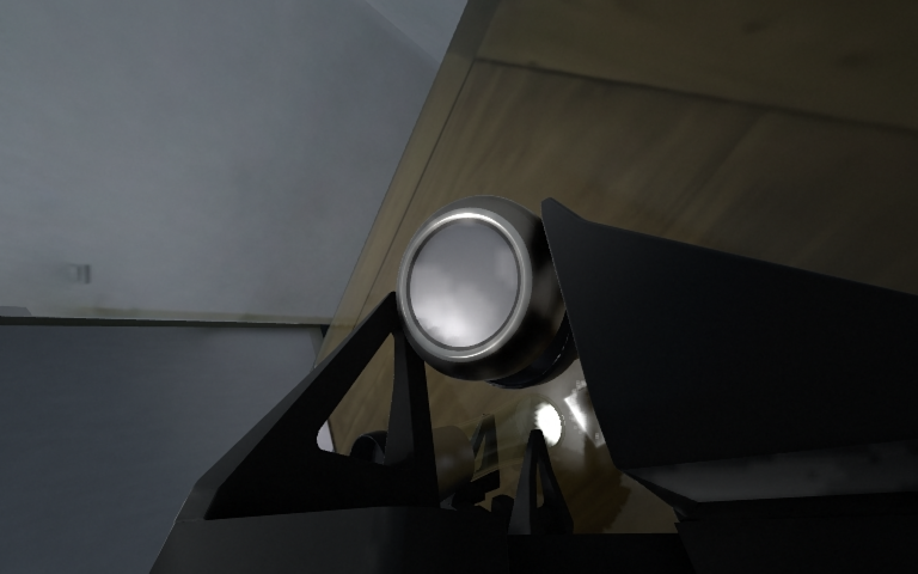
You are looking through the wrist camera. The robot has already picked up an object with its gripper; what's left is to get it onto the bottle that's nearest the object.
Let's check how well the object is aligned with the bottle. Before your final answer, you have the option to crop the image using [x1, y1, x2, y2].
[380, 130, 700, 450]
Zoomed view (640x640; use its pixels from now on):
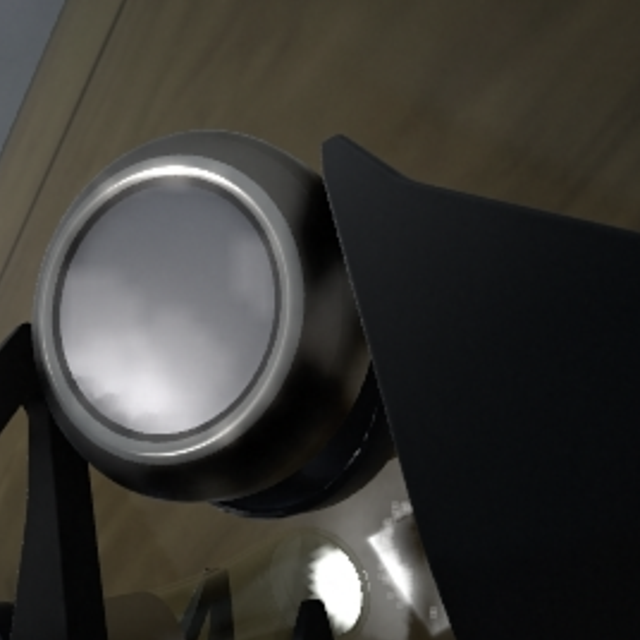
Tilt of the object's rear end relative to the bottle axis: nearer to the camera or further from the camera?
Nearer
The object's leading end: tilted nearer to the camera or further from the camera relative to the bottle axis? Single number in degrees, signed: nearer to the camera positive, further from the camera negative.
-14.6
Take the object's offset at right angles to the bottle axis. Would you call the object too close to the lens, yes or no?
No
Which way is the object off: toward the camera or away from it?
Away from the camera, 2 mm.
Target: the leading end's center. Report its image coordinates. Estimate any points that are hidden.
[190, 315]
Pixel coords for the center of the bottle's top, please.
[242, 359]
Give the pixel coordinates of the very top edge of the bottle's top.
[261, 206]
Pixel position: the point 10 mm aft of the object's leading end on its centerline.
[161, 308]
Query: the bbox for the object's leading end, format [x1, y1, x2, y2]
[55, 140, 377, 500]
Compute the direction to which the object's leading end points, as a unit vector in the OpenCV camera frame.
[0.52, 0.12, 0.84]
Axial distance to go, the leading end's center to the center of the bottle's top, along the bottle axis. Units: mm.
14 mm
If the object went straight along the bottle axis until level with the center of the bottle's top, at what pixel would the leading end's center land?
[240, 323]
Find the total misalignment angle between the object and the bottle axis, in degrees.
14.6°
